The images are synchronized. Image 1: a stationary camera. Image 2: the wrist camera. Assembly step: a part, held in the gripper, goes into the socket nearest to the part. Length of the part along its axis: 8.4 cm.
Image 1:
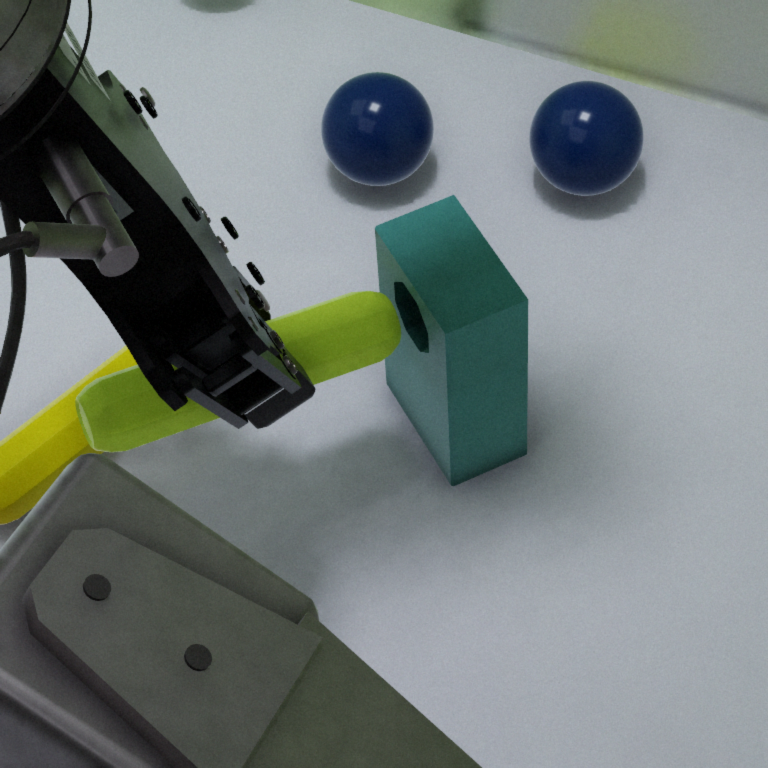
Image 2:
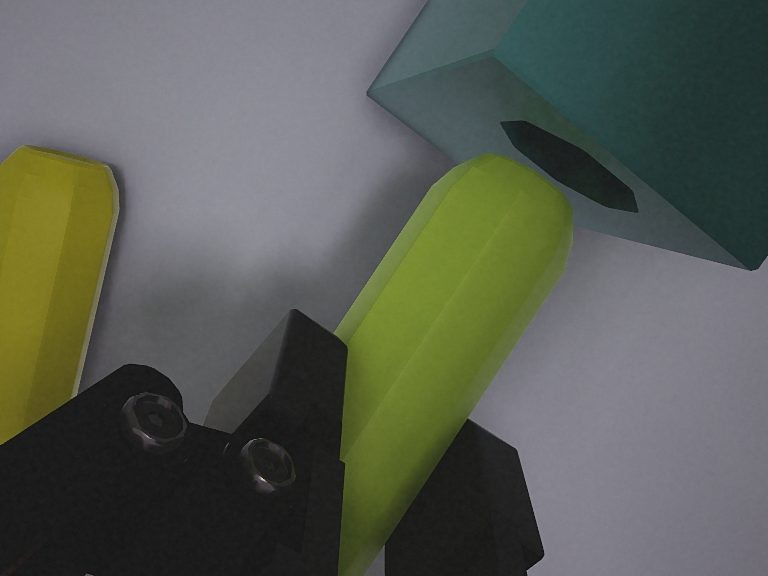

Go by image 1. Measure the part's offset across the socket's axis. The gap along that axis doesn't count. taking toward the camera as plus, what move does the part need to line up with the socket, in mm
+3 mm
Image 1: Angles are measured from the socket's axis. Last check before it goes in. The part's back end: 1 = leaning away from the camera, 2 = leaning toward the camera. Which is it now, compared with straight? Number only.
2
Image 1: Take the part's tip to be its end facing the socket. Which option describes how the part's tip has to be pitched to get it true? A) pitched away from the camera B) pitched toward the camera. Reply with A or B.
B
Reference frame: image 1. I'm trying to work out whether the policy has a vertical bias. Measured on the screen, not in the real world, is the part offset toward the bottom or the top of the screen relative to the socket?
Top
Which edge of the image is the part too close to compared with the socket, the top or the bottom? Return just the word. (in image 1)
top
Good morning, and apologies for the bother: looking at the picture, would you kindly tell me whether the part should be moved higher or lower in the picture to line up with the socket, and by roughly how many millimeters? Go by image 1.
Lower, by 2 mm
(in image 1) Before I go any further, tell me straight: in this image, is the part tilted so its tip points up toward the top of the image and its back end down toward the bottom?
No
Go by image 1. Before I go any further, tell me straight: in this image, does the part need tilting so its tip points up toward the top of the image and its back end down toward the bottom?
Yes
